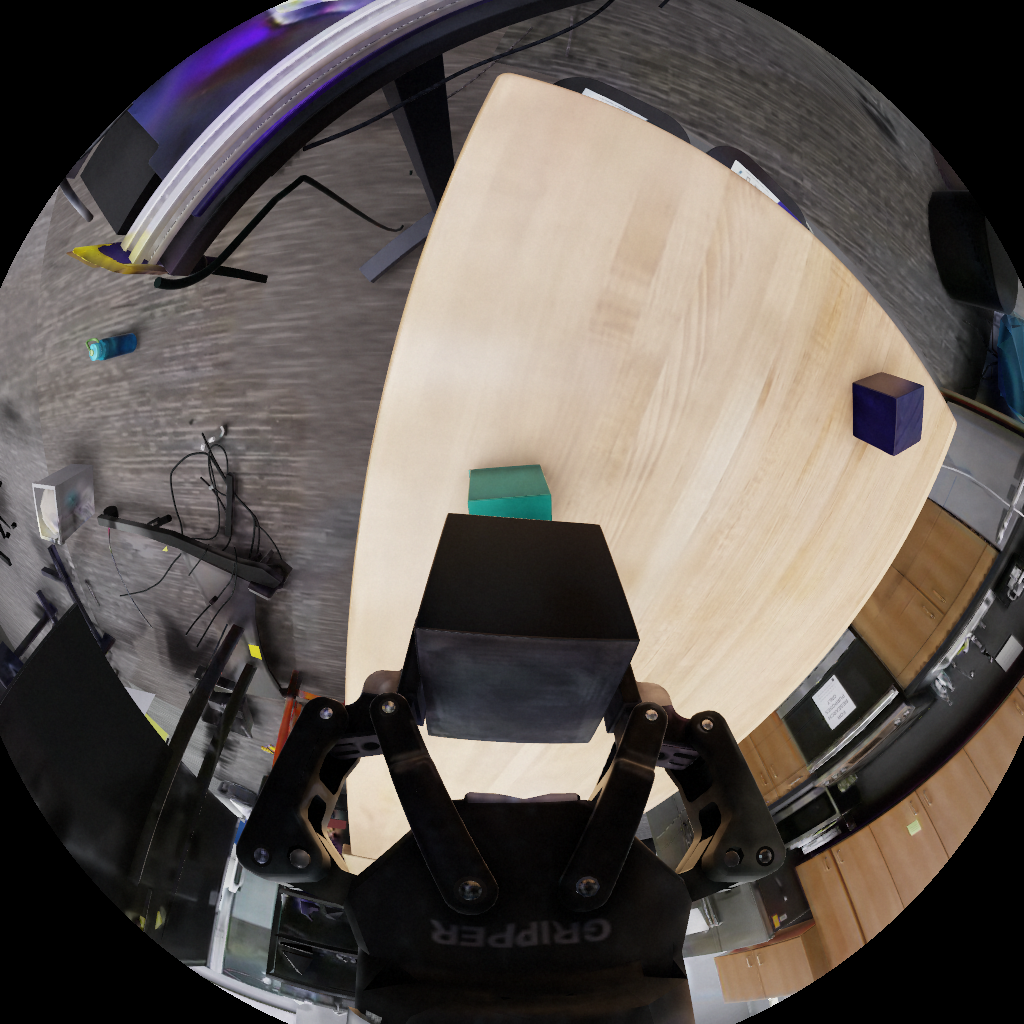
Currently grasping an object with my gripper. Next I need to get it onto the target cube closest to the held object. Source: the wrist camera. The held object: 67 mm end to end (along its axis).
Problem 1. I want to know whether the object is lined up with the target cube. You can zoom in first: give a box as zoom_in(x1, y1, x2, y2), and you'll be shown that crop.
zoom_in(400, 430, 700, 730)
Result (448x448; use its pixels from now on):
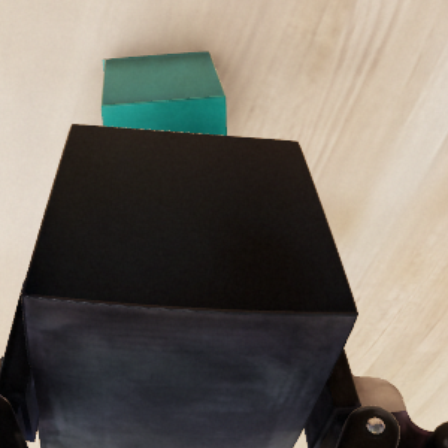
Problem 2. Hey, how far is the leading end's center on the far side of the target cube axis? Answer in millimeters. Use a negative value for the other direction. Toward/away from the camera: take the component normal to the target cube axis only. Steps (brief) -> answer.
Leading end at (175, 222), target cube at (167, 157)
Gap along the axis ≈ 35.5 mm
Pushed straight on, it lands at (167, 162)
Its miss has a component of 5.6 px away from the camera
Scale that way ≈ 2.34 px/mm
Offset = 5.6 / 2.34 = 2.4 mm
Final answer: 2.4
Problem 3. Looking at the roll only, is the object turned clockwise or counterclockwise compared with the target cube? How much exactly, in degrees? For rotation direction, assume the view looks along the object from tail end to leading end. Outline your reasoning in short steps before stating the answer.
Across its leading end, its midline runs from (70, 213) to (277, 228)
Matched to the target cube, that would run from (71, 225) to (279, 216)
So it's rolled about 8° clockwise
Final answer: 8° clockwise
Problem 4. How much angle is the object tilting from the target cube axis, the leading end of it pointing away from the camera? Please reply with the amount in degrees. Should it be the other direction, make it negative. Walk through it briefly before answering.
If it were straight, the object would be seen about 38° from end-on
It's seen about 39° from end-on
Its tail end leans 39 - 38 = 1° away from the camera, so its leading end points towards the camera
Final answer: -1
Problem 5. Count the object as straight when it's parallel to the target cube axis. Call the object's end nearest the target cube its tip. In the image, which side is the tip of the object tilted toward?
Right
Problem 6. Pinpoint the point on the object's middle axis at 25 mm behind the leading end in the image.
(175, 278)
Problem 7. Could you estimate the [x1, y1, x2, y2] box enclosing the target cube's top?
[99, 95, 228, 212]
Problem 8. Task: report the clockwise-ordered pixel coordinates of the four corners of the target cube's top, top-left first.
(99, 105), (227, 95), (228, 202), (113, 212)
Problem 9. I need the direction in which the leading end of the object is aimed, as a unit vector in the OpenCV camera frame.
[0.00, -0.49, 0.87]
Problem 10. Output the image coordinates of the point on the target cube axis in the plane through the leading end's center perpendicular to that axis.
(174, 216)
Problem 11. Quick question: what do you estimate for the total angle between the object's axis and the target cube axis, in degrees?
4
